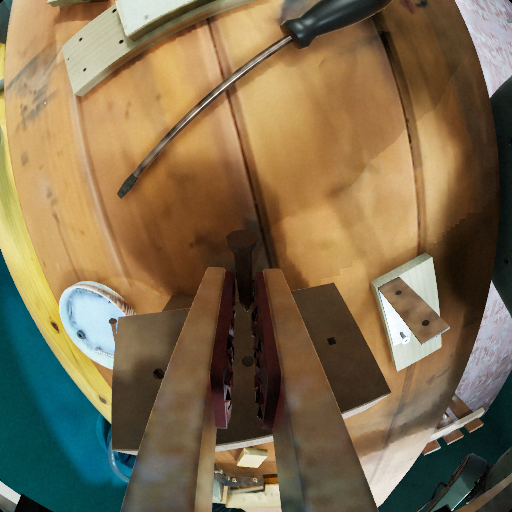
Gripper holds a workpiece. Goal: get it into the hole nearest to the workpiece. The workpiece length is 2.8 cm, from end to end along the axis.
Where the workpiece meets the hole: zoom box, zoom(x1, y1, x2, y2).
zoom(150, 230, 360, 440)
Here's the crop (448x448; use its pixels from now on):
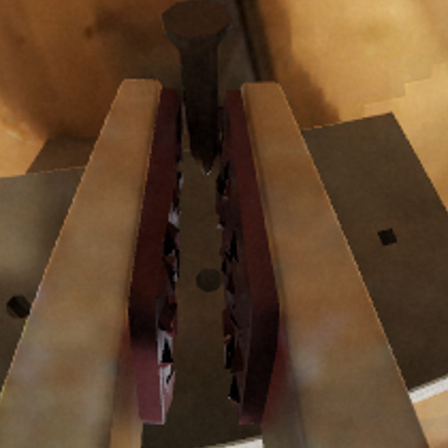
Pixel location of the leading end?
[205, 172]
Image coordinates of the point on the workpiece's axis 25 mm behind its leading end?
[197, 35]
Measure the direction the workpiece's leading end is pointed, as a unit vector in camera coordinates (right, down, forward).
[0.02, 0.80, 0.61]
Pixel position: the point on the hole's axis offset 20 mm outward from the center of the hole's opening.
[206, 230]
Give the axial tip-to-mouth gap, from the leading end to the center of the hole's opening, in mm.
29 mm
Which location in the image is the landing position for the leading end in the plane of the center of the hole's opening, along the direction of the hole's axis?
[208, 256]
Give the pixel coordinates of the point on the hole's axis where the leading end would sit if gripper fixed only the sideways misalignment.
[205, 200]
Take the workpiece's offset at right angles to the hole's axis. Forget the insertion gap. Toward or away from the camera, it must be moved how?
Toward the camera
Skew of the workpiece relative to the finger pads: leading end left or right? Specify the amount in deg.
right, 4 degrees
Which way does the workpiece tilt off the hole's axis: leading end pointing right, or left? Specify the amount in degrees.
right, 1 degree
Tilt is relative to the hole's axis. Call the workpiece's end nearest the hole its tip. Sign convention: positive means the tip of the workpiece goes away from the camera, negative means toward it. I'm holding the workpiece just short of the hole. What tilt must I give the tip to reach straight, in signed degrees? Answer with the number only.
5
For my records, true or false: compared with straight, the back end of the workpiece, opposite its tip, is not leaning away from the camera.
False
